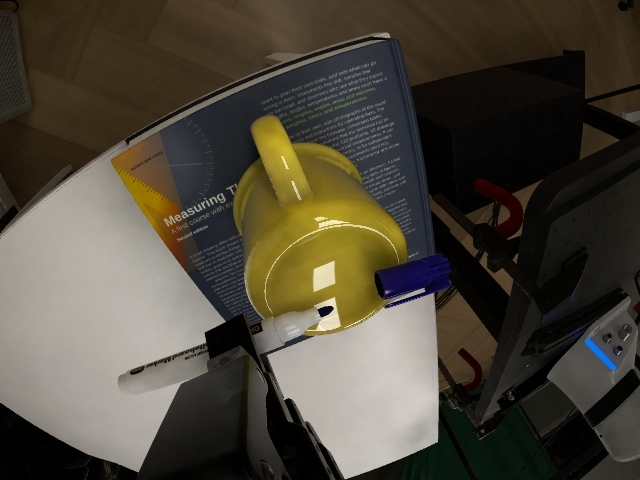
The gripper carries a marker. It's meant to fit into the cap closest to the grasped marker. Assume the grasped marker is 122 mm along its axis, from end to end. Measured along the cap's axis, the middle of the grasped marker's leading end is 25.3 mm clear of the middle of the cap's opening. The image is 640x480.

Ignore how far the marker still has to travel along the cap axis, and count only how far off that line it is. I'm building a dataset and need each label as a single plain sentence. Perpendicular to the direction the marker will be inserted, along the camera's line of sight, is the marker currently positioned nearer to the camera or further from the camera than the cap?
It is positioned nearer to the camera.
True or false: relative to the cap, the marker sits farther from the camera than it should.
False
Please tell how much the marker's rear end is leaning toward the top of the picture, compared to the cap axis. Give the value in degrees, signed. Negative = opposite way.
-9
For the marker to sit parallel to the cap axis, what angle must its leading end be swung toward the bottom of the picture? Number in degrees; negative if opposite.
9
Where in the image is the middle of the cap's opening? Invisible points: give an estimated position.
[379, 285]
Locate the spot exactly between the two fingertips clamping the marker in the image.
[233, 336]
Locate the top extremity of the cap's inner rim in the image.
[375, 272]
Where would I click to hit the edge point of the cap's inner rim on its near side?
[382, 284]
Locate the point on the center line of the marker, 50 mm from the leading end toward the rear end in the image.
[237, 346]
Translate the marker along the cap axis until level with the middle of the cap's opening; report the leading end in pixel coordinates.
[383, 294]
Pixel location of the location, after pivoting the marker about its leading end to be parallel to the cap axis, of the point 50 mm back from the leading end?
[231, 331]
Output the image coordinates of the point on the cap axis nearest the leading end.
[330, 298]
